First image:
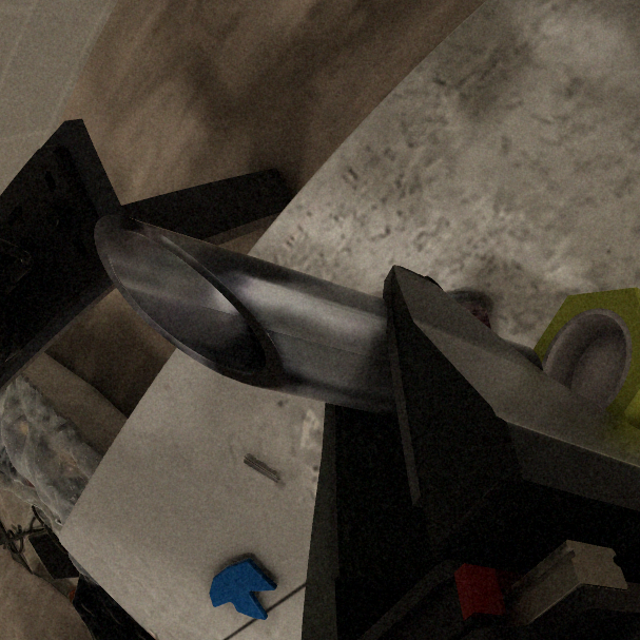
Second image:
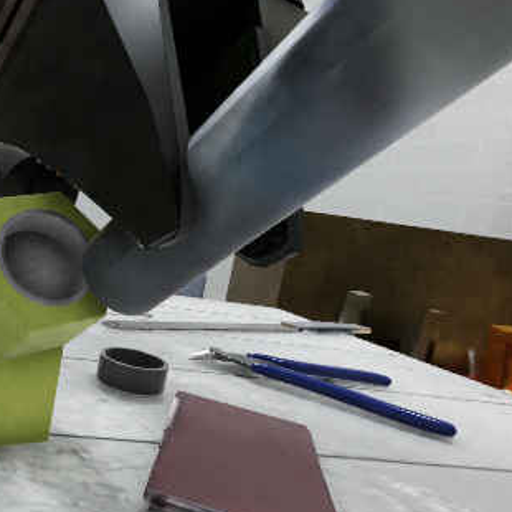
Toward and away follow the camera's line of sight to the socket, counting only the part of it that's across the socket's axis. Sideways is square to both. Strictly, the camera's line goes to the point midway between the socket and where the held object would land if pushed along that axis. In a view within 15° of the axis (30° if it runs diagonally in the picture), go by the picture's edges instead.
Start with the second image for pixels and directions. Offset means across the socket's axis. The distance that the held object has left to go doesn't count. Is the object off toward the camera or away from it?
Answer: away
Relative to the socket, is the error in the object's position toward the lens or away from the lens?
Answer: Away from the lens
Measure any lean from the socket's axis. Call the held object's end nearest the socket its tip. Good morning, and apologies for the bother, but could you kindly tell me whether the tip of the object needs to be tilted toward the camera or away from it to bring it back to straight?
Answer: Away
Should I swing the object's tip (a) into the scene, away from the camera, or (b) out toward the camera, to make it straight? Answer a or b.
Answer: a
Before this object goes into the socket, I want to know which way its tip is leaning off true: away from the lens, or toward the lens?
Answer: Toward the lens
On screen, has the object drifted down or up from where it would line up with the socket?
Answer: Down
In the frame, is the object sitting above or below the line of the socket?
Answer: Below
